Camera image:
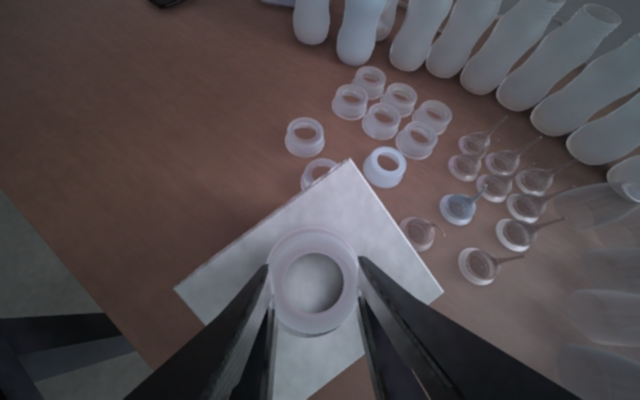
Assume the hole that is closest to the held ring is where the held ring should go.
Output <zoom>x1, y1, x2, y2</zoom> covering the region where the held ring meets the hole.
<zoom>180, 130, 410, 360</zoom>
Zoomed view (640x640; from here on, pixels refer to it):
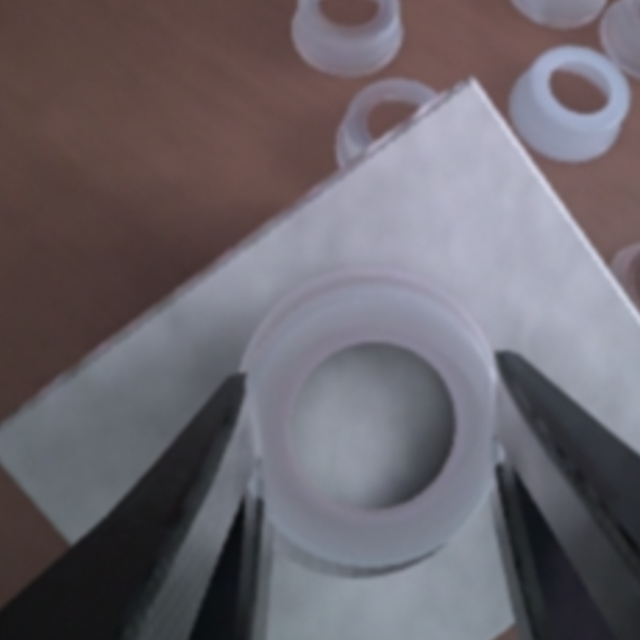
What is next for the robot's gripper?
Swing the held ring's rear end 8° to the far side, pivoting on its leading end. Move the held ring 0.002 m left and 0.012 m to the far side. Then slide it straight in.
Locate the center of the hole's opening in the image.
(363,454)
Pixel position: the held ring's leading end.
(369,396)
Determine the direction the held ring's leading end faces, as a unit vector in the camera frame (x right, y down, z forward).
[-0.06, 0.08, 0.99]
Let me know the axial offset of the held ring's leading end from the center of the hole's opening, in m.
0.005
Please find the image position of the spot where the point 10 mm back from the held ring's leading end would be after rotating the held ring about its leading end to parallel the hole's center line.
(373,421)
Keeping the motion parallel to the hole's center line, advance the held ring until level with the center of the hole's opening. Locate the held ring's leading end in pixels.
(368,385)
